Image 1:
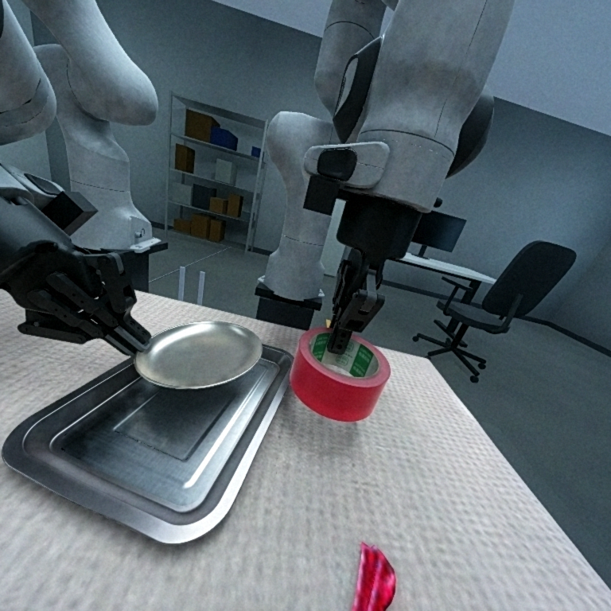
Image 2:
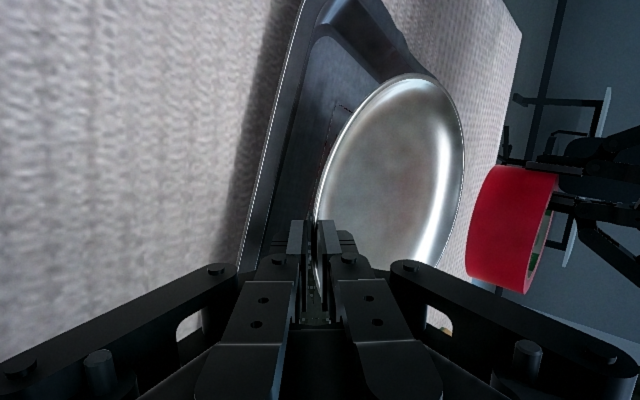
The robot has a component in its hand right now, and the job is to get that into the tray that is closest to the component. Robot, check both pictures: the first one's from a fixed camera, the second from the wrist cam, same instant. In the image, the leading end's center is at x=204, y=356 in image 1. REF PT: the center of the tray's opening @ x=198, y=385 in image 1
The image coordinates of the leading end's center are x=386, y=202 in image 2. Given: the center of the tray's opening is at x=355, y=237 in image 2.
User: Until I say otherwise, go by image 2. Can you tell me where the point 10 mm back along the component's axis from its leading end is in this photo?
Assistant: x=401, y=206
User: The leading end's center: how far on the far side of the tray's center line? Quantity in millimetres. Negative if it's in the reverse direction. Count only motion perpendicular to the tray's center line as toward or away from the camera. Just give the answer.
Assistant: -13.3
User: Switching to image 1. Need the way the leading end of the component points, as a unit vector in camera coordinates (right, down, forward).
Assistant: [-0.12, 0.92, 0.38]
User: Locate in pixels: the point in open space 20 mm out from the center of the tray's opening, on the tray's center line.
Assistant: x=200, y=372
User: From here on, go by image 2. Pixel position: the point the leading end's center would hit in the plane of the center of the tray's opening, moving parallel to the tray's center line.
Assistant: x=356, y=195
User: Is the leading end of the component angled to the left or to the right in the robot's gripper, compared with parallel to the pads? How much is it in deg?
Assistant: Left, 42 degrees
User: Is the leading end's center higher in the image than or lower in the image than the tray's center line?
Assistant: Higher
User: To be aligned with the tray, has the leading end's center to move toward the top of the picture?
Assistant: No
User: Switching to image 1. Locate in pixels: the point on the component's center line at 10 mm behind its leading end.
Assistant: x=204, y=349
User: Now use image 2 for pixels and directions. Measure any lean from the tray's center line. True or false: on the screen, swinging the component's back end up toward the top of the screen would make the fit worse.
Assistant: False
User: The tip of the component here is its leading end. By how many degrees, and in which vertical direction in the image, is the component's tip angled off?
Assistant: 2° up
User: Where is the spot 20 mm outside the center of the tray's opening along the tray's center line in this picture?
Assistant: x=383, y=246
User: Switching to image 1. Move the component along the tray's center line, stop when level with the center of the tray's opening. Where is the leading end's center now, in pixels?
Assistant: x=202, y=369
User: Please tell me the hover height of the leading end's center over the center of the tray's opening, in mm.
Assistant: 20.5 mm
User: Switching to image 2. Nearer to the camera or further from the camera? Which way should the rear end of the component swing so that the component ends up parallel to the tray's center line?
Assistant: Further
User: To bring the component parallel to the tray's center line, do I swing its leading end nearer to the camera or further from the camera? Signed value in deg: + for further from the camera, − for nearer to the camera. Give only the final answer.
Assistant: -7
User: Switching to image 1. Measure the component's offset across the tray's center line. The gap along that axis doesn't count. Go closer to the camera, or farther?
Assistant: Closer.
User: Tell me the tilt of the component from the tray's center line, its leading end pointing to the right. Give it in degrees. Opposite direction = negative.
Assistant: 7
